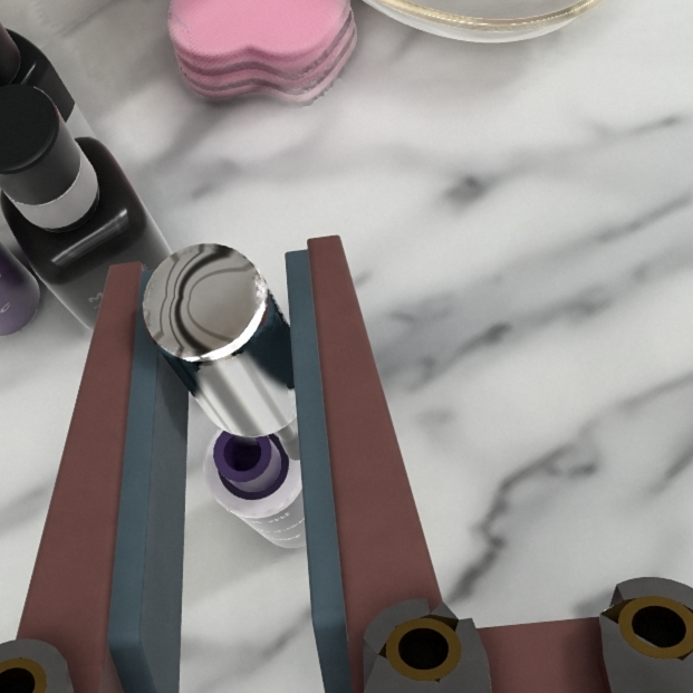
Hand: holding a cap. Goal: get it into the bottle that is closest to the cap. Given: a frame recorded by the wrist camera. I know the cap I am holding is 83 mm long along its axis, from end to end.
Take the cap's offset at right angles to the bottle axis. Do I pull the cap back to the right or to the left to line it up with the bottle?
left
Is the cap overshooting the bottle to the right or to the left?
right
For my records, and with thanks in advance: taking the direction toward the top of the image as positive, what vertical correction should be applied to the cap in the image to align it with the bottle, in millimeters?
+1.1 mm
